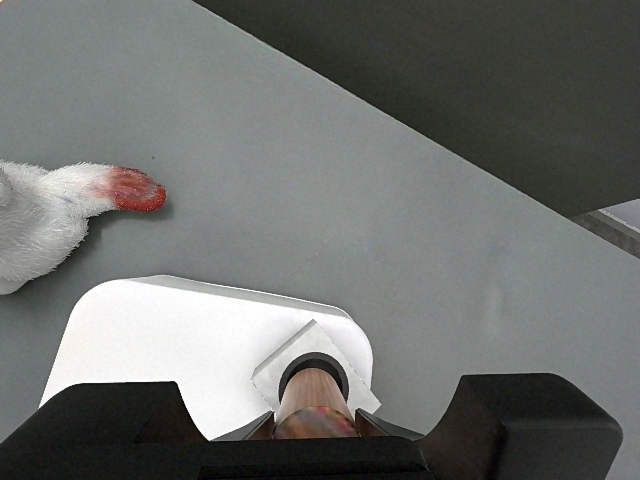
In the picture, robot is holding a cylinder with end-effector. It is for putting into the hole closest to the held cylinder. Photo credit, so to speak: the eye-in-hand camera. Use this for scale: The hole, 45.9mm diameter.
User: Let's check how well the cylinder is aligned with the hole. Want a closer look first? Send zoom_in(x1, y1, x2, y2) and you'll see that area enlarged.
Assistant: zoom_in(230, 310, 400, 480)
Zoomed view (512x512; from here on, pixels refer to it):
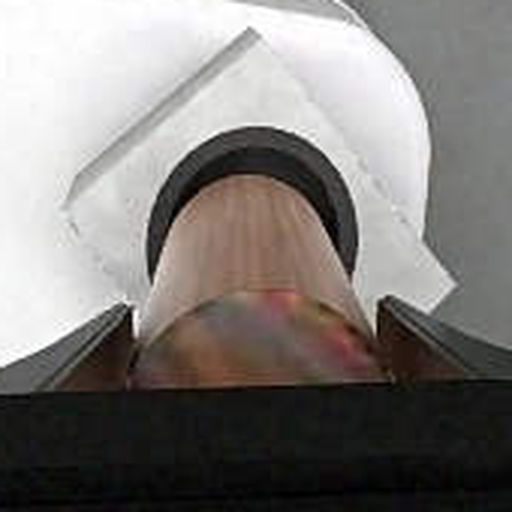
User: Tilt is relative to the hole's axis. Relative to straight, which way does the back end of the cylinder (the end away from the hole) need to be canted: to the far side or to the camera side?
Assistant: Far side
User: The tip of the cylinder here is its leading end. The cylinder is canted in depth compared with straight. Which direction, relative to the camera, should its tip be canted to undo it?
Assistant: Toward the camera
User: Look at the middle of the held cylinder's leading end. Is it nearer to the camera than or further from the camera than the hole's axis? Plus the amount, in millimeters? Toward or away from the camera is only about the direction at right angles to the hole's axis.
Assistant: 4.6 mm further
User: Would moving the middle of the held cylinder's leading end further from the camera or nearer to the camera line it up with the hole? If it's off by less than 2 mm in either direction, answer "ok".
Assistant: Nearer
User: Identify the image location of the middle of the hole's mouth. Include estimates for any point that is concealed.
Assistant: (253,240)
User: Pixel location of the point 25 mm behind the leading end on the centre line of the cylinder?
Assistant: (249,301)
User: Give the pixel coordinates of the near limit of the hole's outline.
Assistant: (229,151)
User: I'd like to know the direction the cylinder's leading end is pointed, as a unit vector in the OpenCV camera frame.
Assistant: [-0.05, 0.29, 0.95]
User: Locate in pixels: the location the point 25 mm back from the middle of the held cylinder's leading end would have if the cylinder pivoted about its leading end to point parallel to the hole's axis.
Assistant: (258,312)
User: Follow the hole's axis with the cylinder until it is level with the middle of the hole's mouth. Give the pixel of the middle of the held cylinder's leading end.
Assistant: (245,263)
